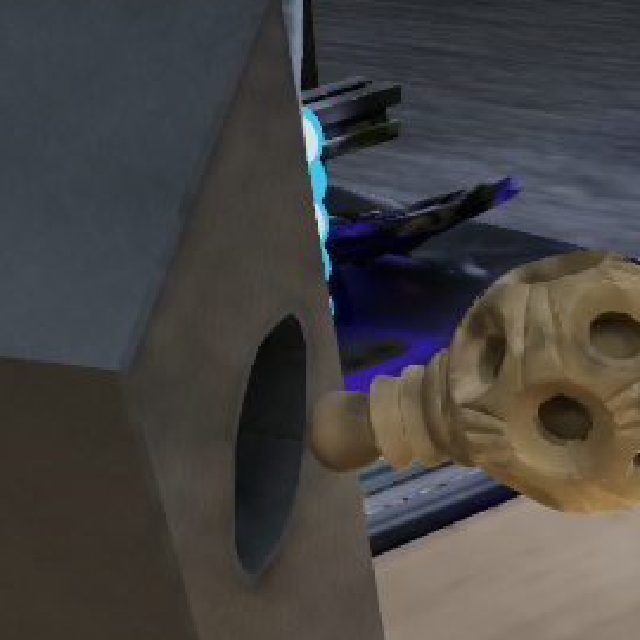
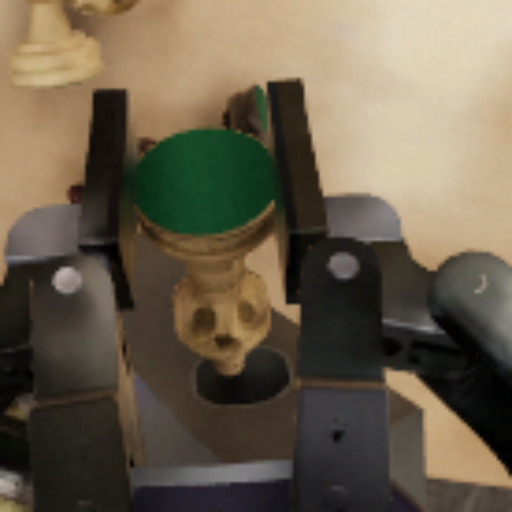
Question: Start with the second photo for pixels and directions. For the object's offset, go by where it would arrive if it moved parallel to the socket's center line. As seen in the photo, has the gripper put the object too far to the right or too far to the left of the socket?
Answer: It has put it too far to the left.
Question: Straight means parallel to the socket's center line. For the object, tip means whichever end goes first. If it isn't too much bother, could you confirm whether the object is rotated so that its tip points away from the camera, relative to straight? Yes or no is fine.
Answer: Yes
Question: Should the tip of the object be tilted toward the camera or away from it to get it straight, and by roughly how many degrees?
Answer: Toward the camera, 21°
